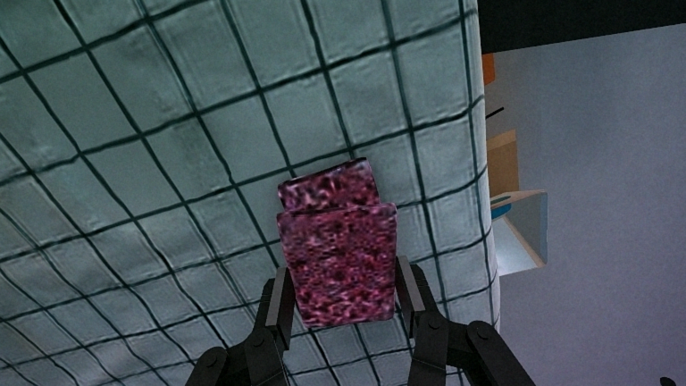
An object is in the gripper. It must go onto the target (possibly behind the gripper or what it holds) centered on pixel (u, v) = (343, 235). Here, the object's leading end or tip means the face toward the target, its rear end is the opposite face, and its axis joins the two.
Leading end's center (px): (343, 270)
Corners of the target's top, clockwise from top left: (273, 187), (368, 157), (402, 276), (323, 297)
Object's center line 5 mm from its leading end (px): (343, 277)
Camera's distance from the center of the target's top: 18.2 cm
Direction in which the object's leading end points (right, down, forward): [-0.05, -0.52, 0.85]
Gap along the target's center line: 27.6 mm
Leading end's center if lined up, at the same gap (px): (344, 261)
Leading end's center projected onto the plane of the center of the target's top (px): (342, 243)
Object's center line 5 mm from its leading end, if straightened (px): (343, 276)
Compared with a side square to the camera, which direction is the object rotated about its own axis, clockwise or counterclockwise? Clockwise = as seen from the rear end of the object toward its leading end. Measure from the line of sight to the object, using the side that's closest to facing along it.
Counterclockwise
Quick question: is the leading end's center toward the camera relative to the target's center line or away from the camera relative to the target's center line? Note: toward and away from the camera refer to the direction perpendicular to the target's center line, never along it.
Away
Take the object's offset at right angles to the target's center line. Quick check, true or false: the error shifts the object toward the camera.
False
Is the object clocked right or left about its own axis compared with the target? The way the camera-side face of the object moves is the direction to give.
Right
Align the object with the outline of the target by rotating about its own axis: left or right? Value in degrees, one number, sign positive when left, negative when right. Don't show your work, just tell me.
12
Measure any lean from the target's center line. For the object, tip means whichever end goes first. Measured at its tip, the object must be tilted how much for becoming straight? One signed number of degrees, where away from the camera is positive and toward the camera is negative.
+8°
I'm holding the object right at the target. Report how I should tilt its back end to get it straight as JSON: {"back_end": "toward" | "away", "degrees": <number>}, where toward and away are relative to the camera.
{"back_end": "toward", "degrees": 8}
